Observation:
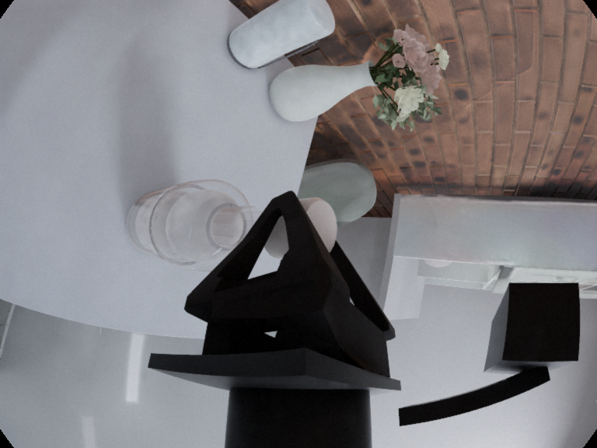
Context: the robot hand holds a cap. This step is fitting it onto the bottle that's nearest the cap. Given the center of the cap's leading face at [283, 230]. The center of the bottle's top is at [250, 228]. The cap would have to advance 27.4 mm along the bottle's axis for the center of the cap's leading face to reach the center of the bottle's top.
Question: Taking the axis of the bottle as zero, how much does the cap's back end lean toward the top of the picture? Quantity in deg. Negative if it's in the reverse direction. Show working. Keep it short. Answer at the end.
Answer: Leading end at [283, 230]
20 mm back along its center line: [308, 229]
If it were straight, that would be at [308, 232]
The difference has a component of 2.1 px toward the top of the picture
At about 1.73 px/mm, that's 2.1 / 1.73 = 1.2 mm
Its back end leans asin(1.2 / 20) = 3° that way, so its leading end points toward the bottom of the picture
=> +3
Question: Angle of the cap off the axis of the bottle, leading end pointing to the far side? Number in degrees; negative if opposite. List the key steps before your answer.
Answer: If it were straight, the cap would be seen about 48° from end-on
It's seen about 47° from end-on
Its back end leans 48 - 47 = 1° to the near side, so its leading end points to the far side
=> +1
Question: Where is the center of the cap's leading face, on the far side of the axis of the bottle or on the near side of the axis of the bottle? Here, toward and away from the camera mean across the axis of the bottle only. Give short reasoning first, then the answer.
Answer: Leading end at [283, 230], bottle at [250, 228]
Gap along the axis ≈ 27.4 mm
Pushed straight on, it lands at [254, 228]
Its miss has a component of 4.0 px to the far side
Scale that way ≈ 1.07 px/mm
Offset = 4.0 / 1.07 = 3.7 mm
=> Far side
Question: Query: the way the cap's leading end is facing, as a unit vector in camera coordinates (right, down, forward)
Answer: [-0.77, 0.03, 0.64]
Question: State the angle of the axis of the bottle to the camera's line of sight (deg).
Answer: 41
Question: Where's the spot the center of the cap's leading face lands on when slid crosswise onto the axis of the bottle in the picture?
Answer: [279, 230]
